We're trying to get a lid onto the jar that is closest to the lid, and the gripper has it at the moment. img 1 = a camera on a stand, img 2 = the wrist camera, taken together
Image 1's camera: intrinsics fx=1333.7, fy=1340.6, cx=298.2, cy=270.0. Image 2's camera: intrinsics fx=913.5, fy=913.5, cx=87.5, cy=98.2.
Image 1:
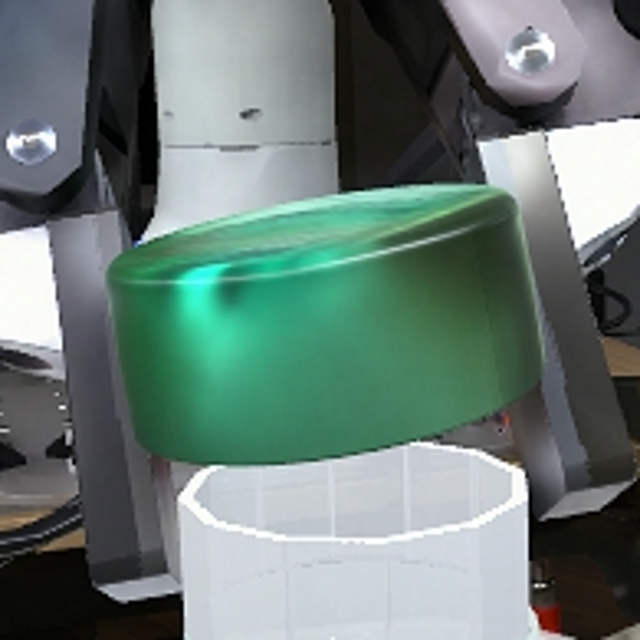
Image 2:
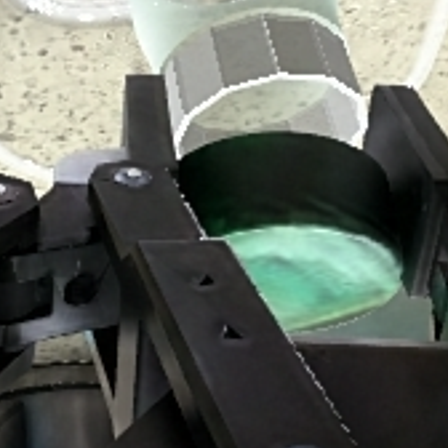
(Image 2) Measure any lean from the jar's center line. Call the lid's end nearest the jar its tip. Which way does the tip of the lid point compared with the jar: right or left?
Right

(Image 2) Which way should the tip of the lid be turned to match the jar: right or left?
Left

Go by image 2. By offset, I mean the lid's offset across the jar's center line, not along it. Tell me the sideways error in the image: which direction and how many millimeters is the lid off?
Left, 3 mm

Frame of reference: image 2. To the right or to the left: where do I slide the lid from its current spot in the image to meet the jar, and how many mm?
To the right, 3 mm

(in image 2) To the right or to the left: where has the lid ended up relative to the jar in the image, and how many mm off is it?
To the left, 3 mm

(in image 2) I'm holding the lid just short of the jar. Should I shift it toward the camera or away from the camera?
I should shift it toward the camera.

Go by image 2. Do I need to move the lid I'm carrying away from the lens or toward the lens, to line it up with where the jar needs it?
I need to move it toward the lens.
